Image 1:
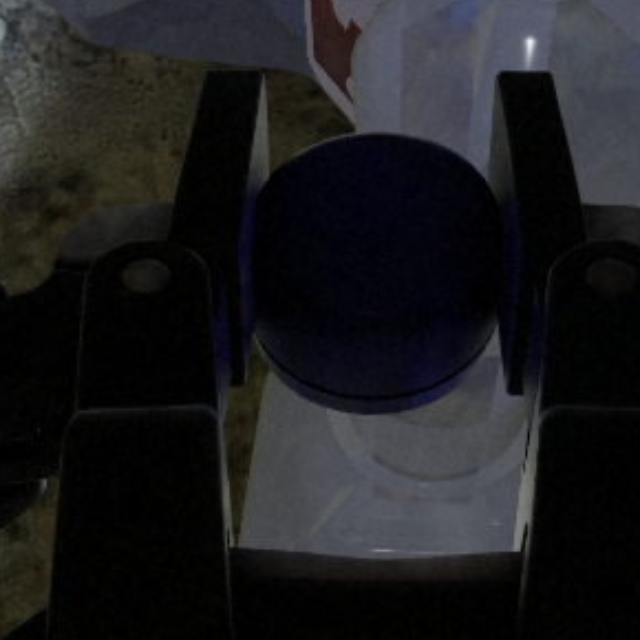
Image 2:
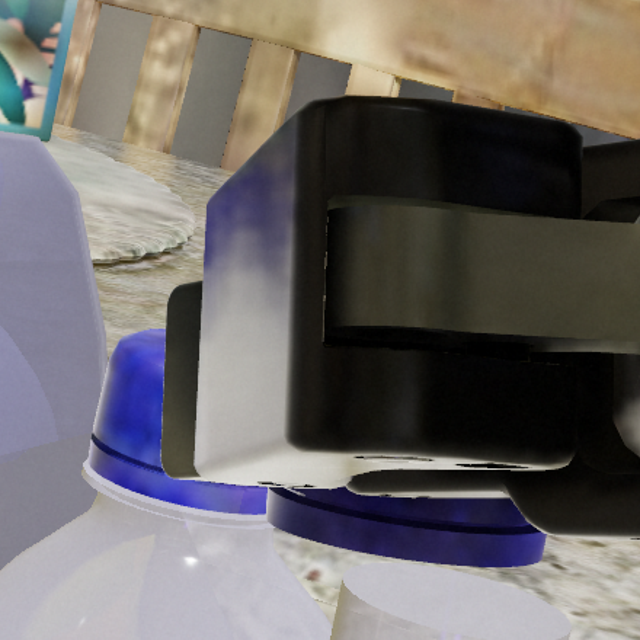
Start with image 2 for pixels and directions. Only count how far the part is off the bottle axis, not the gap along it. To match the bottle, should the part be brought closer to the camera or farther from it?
Farther
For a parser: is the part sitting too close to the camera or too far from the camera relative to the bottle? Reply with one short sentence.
It is too close to the camera.
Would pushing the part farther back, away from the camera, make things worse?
No
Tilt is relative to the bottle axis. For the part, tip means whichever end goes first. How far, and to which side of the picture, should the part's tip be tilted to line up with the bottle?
4° to the left
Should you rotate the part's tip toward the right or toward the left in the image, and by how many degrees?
Toward the left, 4°
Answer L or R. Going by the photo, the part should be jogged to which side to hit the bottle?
R
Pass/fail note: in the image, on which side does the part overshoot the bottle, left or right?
Left
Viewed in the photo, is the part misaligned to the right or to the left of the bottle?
Left
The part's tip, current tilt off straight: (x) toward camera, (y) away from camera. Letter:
x
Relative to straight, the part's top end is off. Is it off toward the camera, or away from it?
away
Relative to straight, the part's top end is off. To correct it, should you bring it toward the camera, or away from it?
toward
